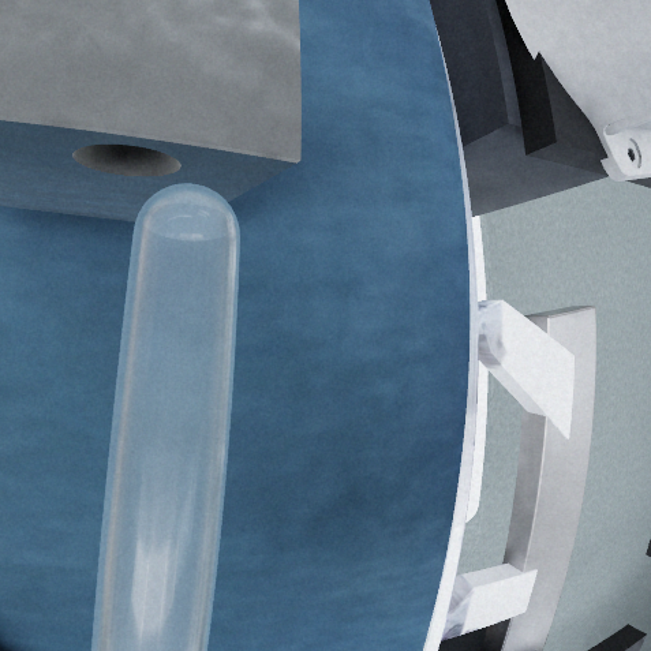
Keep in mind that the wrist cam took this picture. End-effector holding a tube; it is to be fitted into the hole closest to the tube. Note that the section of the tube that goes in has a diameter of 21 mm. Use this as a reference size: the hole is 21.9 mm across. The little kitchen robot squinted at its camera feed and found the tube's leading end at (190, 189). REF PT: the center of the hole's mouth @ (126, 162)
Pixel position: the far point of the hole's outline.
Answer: (128, 175)
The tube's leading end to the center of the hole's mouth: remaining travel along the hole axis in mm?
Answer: 3.7 mm
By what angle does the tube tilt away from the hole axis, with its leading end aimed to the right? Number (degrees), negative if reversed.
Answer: +1
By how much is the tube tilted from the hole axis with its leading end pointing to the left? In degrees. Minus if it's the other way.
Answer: -1
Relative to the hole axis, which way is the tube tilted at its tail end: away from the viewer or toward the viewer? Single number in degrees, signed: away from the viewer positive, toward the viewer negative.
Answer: -13
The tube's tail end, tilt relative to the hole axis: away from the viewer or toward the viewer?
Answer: toward
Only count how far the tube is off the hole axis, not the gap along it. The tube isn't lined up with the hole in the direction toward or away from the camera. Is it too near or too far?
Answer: Too far
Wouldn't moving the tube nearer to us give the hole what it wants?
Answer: Yes
